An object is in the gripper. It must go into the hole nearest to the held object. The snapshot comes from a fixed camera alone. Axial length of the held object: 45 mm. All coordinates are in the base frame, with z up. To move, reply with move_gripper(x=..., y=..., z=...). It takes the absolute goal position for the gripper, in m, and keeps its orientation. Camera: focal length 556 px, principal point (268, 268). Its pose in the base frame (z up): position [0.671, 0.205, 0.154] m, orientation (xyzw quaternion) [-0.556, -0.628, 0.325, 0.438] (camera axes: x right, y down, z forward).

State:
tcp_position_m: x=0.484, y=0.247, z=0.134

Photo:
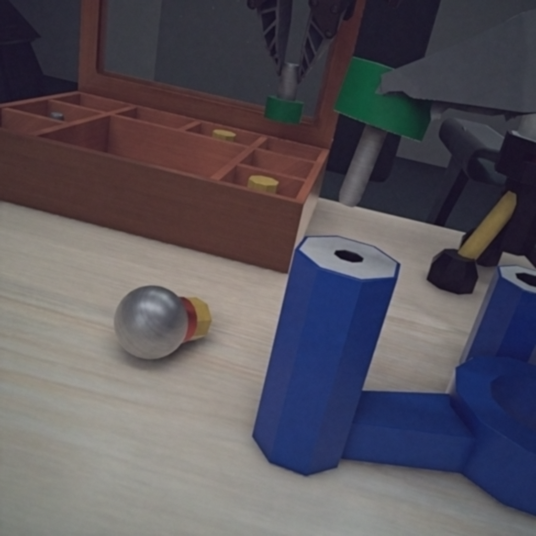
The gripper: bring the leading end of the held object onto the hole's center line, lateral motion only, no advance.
move_gripper(x=0.489, y=0.251, z=0.134)
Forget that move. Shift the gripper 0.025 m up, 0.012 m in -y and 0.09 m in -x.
move_gripper(x=0.394, y=0.235, z=0.159)
